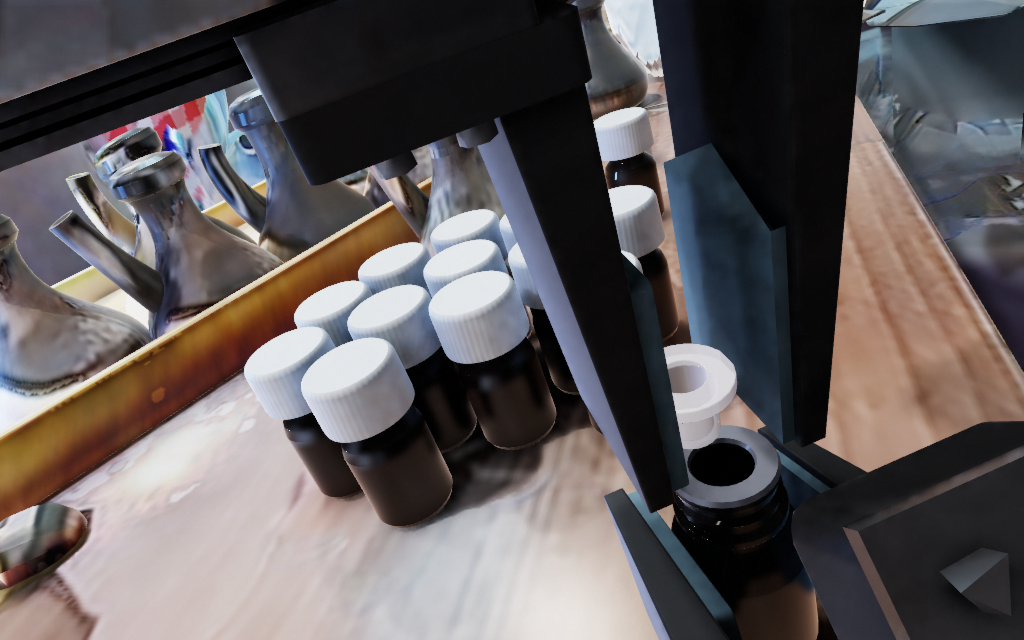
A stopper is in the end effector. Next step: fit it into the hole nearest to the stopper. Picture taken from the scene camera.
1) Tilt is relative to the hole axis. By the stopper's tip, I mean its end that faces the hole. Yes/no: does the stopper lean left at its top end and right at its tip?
no
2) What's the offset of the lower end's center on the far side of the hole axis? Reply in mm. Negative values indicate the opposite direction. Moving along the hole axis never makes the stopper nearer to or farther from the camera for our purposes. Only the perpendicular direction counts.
4
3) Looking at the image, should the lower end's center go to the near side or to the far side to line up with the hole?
Near side
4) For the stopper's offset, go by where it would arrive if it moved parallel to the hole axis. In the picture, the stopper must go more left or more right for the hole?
More right
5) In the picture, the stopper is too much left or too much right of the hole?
Too much left
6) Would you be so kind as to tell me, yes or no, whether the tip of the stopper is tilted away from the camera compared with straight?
Yes
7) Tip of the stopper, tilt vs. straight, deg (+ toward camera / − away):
-5°
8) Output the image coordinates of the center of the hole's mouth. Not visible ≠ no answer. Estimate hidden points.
(721, 461)
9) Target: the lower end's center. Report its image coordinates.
(691, 428)
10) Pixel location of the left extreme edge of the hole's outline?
(689, 466)
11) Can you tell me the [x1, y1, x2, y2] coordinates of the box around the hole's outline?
[689, 439, 754, 484]
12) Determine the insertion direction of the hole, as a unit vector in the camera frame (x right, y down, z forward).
[0.30, 0.83, 0.47]
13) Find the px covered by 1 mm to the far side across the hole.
4.2
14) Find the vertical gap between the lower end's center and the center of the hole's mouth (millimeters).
5
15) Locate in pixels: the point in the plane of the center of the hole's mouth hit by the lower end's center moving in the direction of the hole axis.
(696, 450)
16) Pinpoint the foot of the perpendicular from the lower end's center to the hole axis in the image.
(716, 438)
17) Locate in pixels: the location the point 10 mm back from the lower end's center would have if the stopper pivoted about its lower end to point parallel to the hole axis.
(681, 383)
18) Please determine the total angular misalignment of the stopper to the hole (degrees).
5
